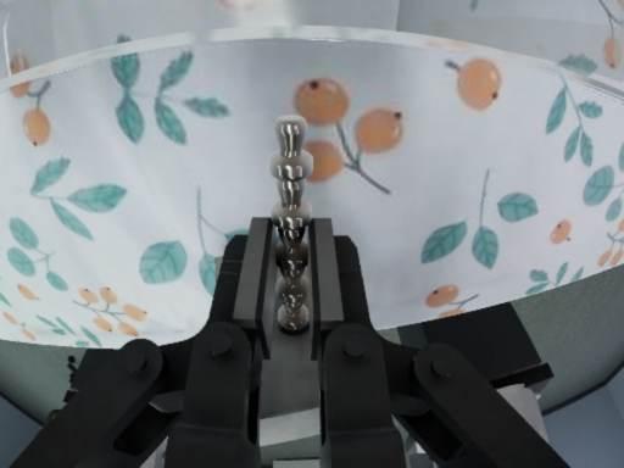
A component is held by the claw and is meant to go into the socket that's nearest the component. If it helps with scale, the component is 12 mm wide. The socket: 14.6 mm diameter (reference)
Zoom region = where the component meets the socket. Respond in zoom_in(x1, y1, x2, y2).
zoom_in(200, 210, 340, 350)
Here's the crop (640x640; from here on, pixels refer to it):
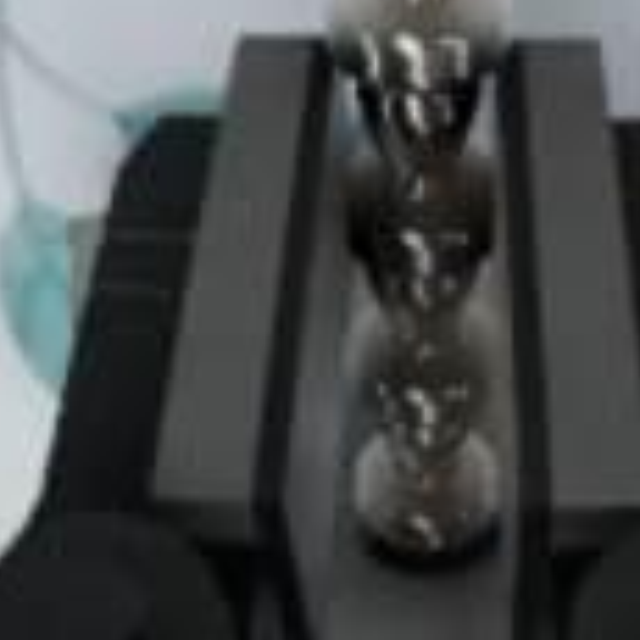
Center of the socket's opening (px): [429, 512]
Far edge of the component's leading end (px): [426, 452]
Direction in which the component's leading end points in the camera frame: [-0.03, 0.81, 0.59]
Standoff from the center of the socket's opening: 3.1 mm
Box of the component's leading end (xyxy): [360, 452, 496, 558]
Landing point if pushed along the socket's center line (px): [428, 525]
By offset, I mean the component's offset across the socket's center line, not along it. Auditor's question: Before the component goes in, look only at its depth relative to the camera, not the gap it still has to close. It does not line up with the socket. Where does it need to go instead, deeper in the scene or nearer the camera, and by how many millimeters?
Deeper in the scene, 1.5 mm
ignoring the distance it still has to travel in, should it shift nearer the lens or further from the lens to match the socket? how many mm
further from the lens, 1.5 mm
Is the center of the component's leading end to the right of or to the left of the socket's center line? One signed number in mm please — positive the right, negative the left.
-0.1
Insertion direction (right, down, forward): [-0.02, 0.81, 0.58]
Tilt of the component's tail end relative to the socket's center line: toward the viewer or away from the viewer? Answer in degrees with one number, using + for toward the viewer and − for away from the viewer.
1
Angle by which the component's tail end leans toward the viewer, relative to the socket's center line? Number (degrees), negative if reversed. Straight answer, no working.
1
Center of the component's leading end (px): [428, 504]
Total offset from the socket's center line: 1.5 mm
